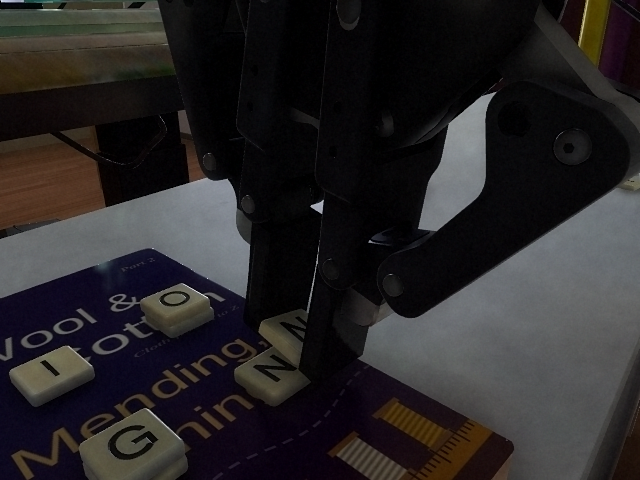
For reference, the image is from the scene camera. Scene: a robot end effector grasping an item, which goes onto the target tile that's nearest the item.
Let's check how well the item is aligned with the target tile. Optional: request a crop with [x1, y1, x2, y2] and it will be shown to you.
[160, 180, 400, 420]
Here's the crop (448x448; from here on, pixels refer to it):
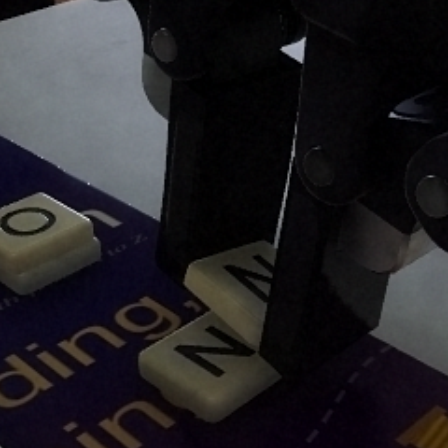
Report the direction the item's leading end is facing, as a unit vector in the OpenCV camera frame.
[-0.27, 0.88, 0.40]
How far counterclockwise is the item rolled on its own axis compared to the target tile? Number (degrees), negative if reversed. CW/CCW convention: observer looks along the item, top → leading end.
-1
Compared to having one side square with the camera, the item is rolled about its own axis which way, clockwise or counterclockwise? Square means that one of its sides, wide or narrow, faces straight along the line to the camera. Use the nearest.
clockwise
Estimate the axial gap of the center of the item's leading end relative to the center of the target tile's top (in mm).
5.4
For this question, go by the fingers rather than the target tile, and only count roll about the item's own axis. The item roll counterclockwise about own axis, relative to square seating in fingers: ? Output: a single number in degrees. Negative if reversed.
1
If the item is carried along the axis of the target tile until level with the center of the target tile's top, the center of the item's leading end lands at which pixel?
(257, 324)
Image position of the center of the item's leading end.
(256, 298)
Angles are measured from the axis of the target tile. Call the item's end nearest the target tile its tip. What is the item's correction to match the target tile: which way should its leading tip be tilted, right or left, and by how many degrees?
Right, 16 degrees
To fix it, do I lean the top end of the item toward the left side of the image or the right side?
Left side
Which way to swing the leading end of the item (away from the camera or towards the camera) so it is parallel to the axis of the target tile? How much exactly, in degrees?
2° towards
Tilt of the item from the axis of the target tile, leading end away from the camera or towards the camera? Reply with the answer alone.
away
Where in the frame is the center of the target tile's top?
(215, 350)
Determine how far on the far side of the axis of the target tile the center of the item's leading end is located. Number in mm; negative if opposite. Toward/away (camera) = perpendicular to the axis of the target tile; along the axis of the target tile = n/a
6.4
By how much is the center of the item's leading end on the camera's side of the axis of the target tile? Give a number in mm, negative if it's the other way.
-6.4
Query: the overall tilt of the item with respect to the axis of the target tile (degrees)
16
